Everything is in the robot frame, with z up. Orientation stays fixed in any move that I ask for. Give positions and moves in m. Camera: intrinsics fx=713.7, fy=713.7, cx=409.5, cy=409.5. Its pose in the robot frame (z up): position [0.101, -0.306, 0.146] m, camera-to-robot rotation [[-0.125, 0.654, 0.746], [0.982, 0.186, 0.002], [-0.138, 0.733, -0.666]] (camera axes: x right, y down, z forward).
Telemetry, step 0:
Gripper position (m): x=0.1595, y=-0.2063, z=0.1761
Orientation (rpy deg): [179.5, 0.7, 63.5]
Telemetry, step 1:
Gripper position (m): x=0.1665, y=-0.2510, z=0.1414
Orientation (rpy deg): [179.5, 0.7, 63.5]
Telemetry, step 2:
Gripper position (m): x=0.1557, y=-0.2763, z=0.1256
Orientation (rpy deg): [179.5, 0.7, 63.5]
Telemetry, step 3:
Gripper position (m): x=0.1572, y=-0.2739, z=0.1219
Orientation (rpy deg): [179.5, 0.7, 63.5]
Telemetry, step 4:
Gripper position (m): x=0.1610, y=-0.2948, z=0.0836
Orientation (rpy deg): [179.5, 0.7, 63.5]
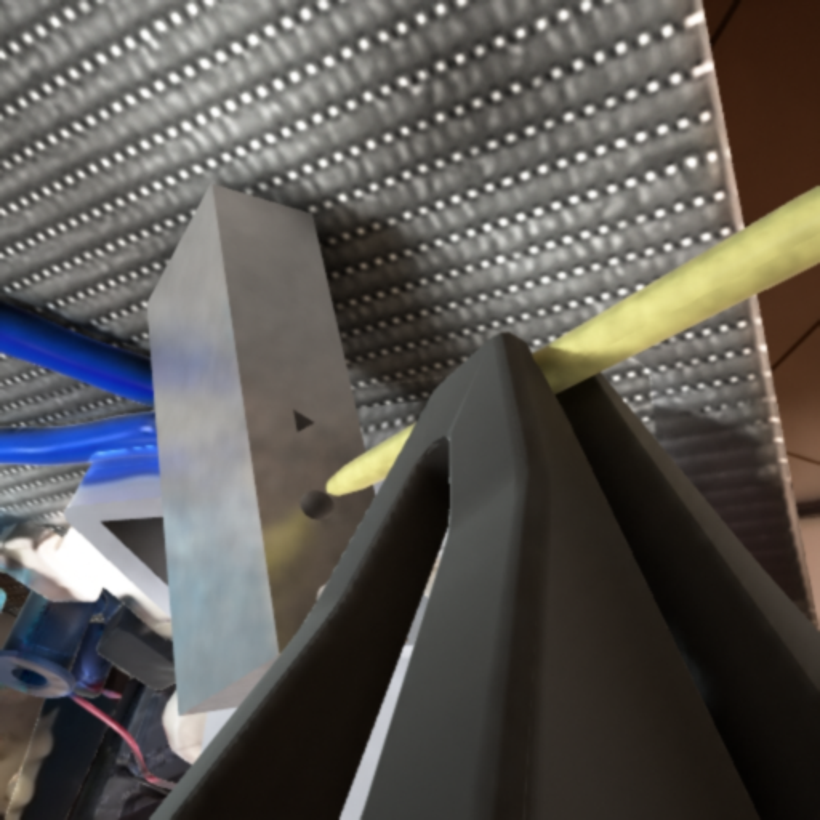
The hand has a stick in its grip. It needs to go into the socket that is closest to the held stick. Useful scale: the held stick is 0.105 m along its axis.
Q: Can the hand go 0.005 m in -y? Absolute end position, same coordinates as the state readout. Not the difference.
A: x=0.1610, y=-0.2998, z=0.0836

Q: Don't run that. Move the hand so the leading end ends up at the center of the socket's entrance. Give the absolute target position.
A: x=0.1654, y=-0.2968, z=0.0843

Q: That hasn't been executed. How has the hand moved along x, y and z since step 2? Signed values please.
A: x=0.0053, y=-0.0185, z=-0.0420
